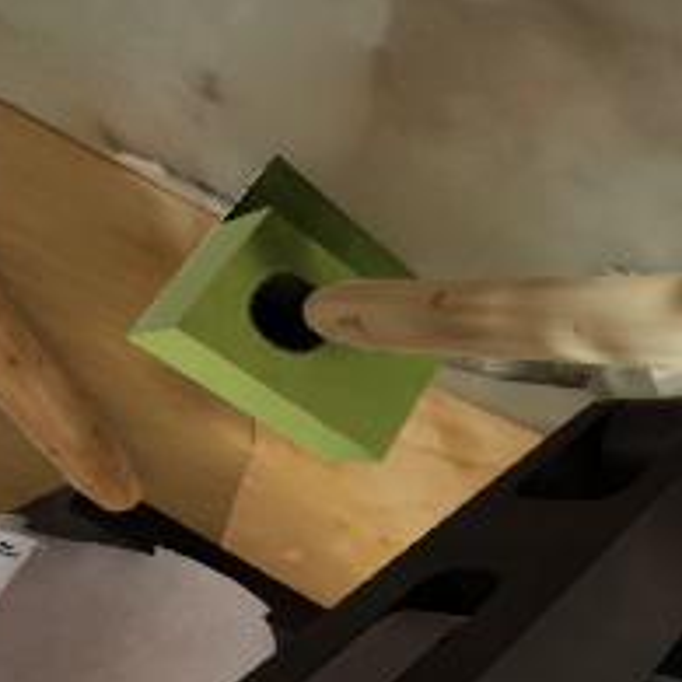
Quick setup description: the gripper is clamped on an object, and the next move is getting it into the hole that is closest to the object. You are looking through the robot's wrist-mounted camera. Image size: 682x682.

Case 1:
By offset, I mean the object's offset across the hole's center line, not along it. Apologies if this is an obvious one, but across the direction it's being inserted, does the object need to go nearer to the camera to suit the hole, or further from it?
nearer

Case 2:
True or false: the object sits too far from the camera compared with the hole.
True

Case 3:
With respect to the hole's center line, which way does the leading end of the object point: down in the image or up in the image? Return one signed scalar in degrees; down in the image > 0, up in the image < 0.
-5

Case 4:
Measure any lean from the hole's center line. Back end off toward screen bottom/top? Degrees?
Toward screen bottom, 5°

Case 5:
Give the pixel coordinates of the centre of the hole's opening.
x=292, y=314

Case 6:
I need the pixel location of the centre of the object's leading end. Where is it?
x=328, y=313

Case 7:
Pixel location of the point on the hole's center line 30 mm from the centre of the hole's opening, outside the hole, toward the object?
x=342, y=304

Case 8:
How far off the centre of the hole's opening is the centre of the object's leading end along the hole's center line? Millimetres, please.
9.5 mm

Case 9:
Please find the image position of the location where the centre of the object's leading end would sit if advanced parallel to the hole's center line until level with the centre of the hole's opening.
x=313, y=316

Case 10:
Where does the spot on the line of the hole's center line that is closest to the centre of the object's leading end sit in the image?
x=307, y=311

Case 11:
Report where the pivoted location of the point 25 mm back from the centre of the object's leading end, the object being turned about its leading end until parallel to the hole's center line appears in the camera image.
x=372, y=306
